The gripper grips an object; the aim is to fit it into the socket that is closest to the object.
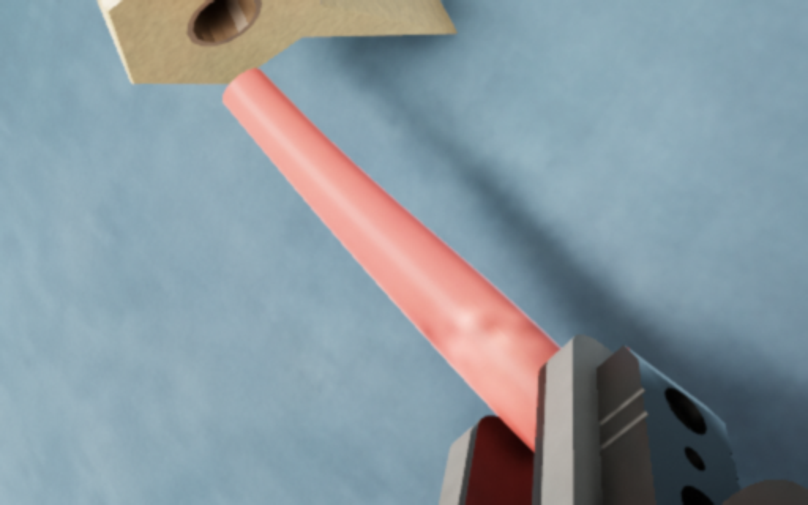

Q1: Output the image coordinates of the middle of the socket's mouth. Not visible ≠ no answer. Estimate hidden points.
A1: [224, 18]
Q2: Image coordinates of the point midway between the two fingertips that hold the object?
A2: [568, 458]
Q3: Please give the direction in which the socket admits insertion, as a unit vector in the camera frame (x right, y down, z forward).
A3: [-0.42, -0.86, 0.28]
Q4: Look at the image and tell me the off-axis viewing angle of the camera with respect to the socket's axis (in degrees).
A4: 55°
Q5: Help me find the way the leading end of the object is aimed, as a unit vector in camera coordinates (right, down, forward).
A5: [-0.67, -0.72, 0.17]
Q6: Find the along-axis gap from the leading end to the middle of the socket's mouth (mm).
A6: 10.4 mm
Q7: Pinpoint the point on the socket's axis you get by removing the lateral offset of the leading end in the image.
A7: [249, 71]
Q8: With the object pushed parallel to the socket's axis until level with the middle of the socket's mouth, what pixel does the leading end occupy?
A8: [218, 35]
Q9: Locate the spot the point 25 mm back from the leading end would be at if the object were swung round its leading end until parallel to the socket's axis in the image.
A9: [303, 220]
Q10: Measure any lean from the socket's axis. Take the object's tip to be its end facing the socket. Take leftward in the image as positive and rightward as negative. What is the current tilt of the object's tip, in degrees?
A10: 17°
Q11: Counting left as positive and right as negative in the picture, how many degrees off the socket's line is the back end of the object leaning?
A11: -17°
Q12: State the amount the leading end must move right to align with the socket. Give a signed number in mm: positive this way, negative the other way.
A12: 2.0
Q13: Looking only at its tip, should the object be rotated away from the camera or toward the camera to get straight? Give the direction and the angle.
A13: Away from the camera, 5°
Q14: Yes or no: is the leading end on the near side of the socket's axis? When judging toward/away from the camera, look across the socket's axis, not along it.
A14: No
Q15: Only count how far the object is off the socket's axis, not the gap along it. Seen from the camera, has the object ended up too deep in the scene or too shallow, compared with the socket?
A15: Too deep
